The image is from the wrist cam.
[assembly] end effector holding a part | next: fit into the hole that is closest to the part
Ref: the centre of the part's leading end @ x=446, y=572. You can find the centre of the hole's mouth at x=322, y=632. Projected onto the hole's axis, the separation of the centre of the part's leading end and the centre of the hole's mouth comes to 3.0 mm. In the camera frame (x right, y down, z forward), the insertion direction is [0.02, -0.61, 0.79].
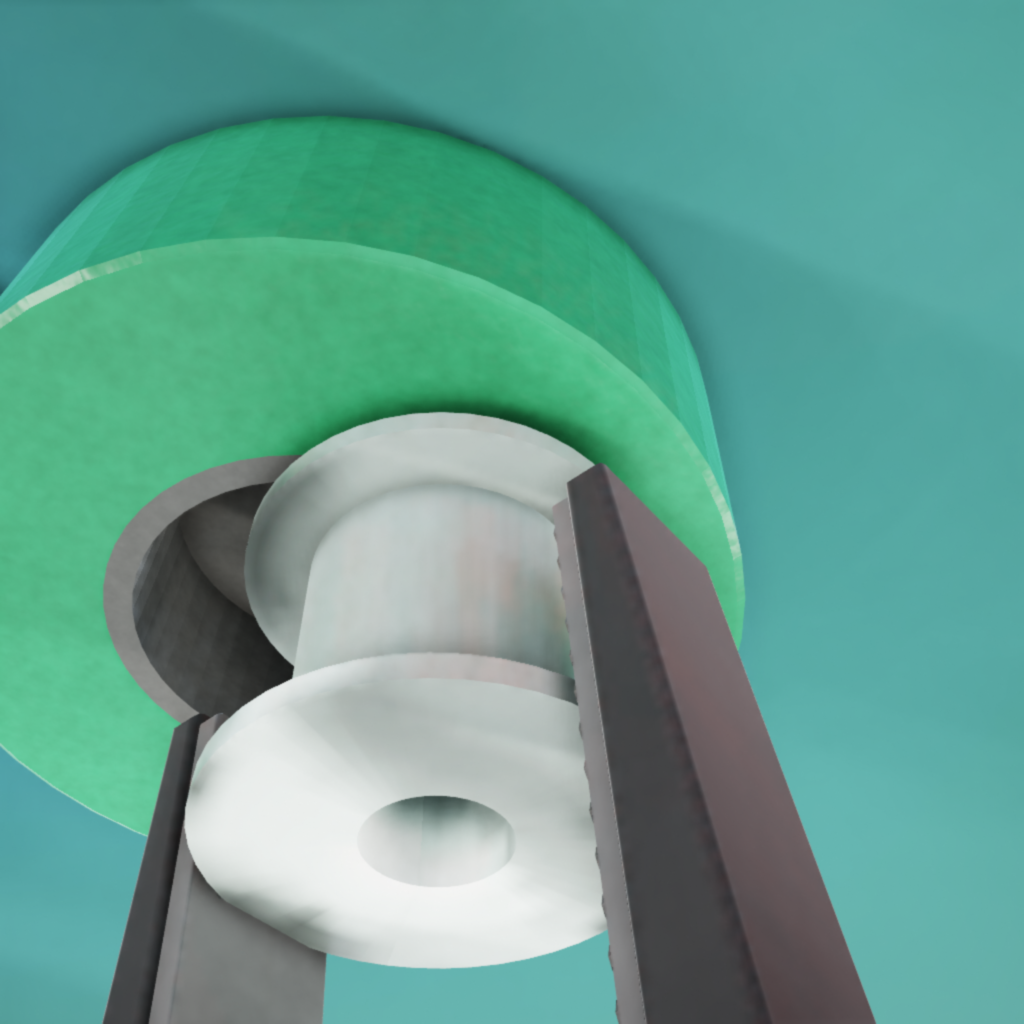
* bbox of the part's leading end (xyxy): [249, 412, 641, 701]
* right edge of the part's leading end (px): x=636, y=596
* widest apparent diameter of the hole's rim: 380 px
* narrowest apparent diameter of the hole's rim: 271 px
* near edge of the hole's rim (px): x=340, y=484
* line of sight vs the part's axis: 43°
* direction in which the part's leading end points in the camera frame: [-0.02, -0.65, 0.76]
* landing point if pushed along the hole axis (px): x=448, y=557
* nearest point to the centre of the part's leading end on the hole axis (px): x=318, y=648
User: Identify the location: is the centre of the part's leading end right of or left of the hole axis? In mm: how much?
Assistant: 15 mm right
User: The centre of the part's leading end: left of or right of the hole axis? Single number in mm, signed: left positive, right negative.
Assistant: -15
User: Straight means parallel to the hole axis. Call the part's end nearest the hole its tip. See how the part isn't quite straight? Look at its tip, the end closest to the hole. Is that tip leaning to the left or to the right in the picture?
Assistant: Left
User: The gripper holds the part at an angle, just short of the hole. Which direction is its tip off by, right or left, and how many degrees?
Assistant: Left, 3 degrees
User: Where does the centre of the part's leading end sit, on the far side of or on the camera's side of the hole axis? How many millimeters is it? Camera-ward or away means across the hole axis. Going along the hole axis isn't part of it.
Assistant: 17 mm to the camera's side
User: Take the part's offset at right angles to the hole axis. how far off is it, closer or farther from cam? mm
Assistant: closer, 17 mm
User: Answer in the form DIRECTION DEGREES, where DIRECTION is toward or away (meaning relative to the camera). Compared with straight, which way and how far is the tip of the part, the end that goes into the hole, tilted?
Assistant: toward 2
